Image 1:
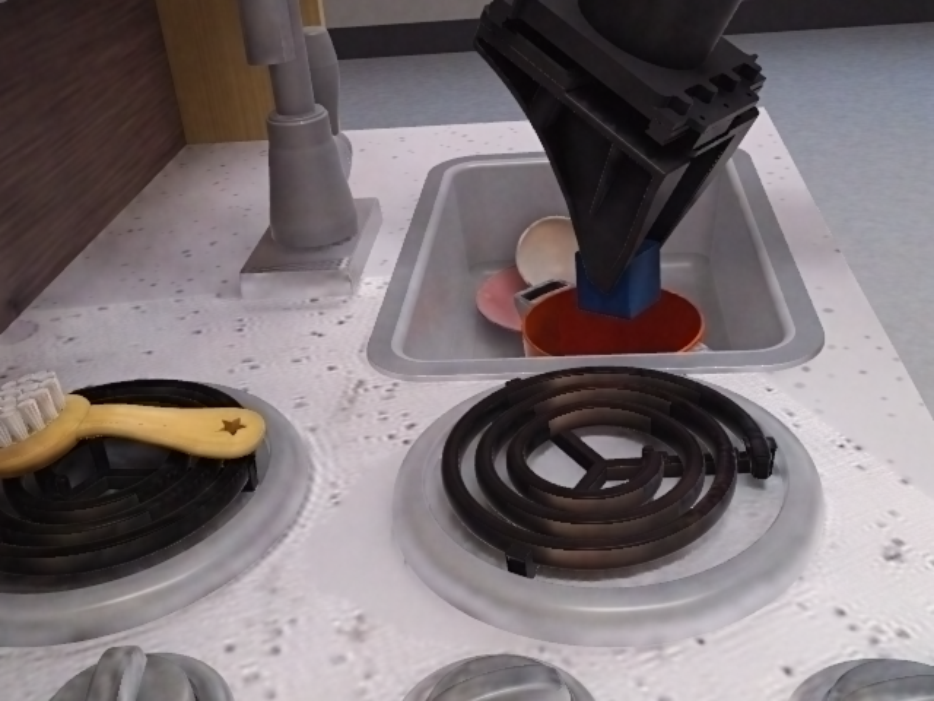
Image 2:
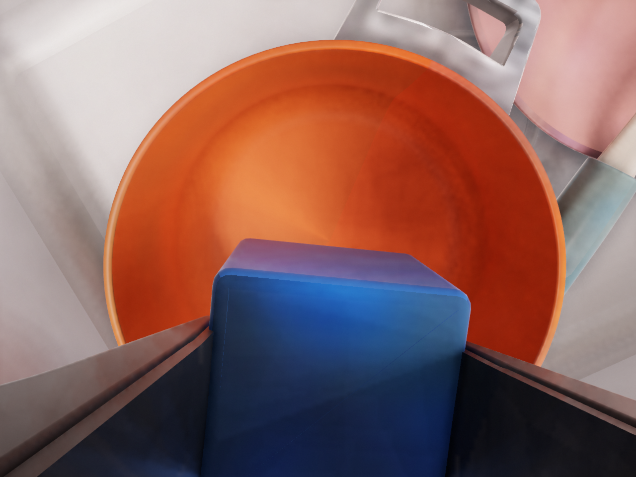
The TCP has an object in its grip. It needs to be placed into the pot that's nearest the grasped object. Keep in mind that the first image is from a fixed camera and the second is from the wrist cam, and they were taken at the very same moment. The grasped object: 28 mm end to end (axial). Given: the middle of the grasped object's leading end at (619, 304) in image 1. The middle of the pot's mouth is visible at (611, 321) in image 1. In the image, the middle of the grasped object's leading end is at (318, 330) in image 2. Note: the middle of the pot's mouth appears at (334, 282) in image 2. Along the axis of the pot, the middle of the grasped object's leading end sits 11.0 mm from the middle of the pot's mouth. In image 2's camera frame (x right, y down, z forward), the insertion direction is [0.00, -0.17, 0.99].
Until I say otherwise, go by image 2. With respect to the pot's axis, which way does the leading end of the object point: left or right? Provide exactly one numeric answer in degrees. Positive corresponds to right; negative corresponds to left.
-3

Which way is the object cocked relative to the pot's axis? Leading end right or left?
left

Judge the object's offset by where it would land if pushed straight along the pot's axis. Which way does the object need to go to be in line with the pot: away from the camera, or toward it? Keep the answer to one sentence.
It needs to go toward the camera.

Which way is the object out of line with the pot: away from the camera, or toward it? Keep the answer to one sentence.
It is out of line away from the camera.

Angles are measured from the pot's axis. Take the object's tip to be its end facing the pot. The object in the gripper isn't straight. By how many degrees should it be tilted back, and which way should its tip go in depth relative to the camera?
2°, tip toward the camera

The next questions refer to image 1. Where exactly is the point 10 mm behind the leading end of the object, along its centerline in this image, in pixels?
(618, 284)

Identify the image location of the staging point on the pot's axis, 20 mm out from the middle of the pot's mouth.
(611, 282)

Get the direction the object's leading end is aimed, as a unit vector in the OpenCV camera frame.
[0.09, 0.90, 0.43]

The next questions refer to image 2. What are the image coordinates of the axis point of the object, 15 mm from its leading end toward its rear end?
(324, 364)

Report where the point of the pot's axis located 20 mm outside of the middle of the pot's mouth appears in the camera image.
(338, 317)

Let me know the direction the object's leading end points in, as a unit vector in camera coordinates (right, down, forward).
[-0.05, -0.13, 0.99]

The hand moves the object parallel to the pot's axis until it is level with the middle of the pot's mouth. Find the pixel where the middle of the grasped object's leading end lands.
(318, 309)

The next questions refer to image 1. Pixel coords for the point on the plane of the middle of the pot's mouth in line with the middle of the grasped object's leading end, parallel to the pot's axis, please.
(619, 326)
